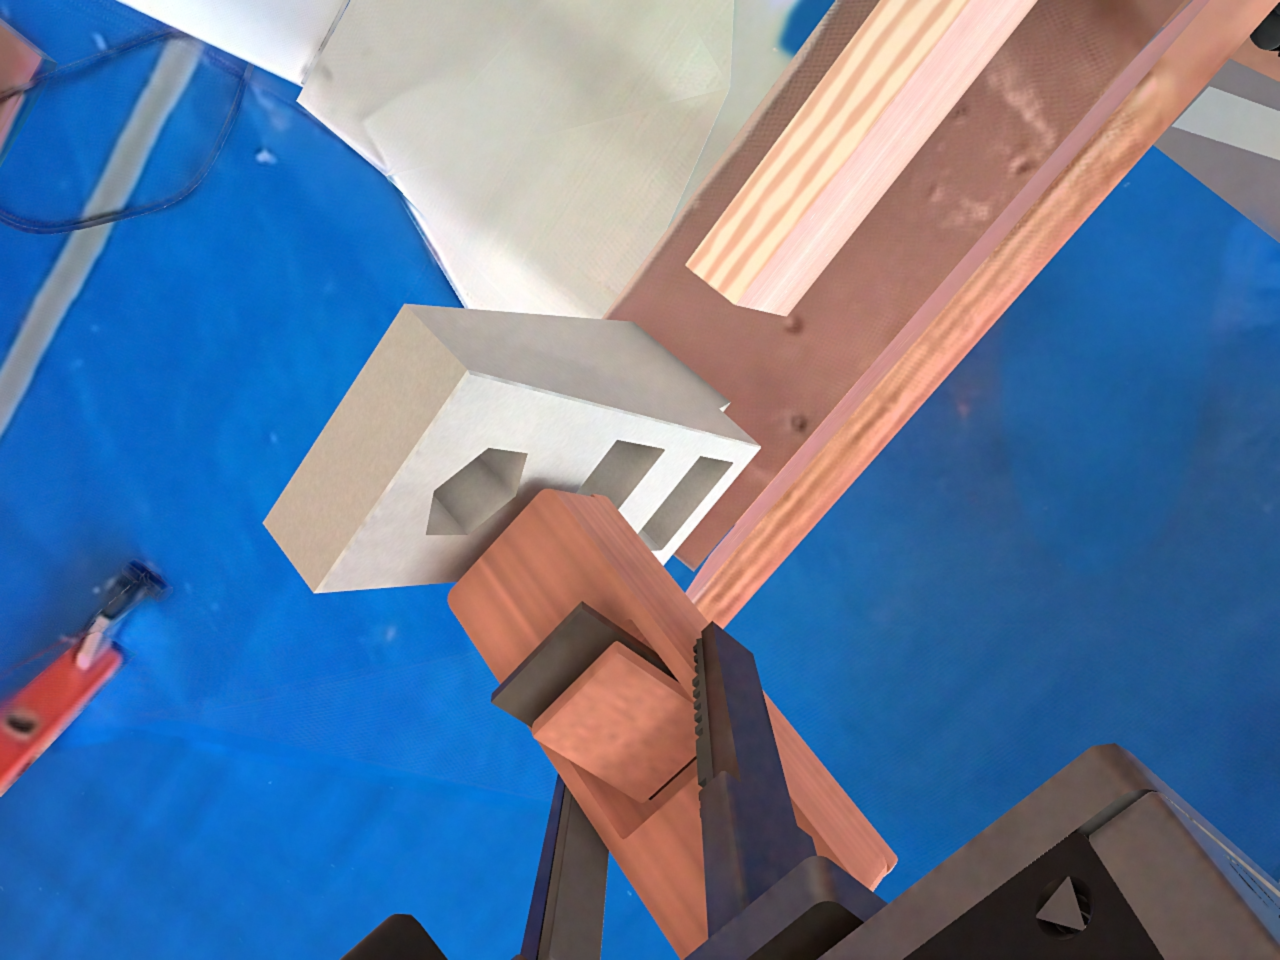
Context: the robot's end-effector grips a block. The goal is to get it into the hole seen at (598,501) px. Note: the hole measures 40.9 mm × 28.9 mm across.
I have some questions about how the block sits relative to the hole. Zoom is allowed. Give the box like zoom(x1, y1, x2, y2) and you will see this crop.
zoom(200, 320, 840, 960)
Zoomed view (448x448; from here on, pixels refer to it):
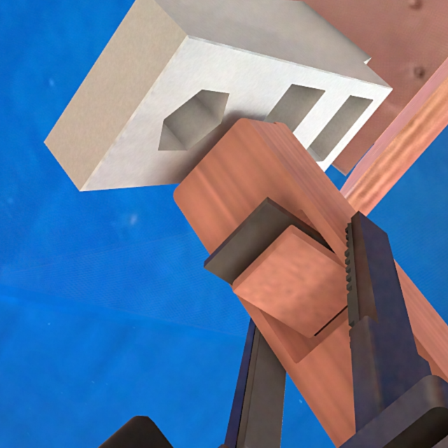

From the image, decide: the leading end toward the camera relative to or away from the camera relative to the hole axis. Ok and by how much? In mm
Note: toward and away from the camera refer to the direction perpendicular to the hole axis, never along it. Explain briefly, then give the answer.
Leading end at [229, 157], hole at [279, 126]
Gap along the axis ≈ 4.1 mm
Pushed straight in, it lands at [222, 149]
Its miss has a component of 21.5 px toward the camera
Scale that way ≈ 1.08 px/mm
Offset = 21.5 / 1.08 = 19.9 mm
Answer: Toward, 19.9 mm

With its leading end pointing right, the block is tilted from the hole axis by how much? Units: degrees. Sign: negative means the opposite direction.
+5

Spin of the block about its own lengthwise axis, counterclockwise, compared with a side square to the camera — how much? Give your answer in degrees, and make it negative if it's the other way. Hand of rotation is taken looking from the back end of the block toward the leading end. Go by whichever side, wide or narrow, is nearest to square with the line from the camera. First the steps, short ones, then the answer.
Across its leading end, its midline runs from [195, 194] to [265, 118]
Square to the camera, that would run from [183, 190] to [274, 124]
So it's rolled about 26° counterclockwise
Answer: +26

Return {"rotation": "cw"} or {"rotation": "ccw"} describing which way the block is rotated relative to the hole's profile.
{"rotation": "cw"}

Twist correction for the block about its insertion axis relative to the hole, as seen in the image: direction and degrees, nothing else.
counterclockwise 3°

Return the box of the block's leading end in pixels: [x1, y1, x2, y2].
[170, 114, 285, 194]

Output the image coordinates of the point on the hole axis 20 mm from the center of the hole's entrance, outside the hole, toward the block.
[312, 161]

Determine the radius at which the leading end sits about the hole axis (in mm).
29.2 mm
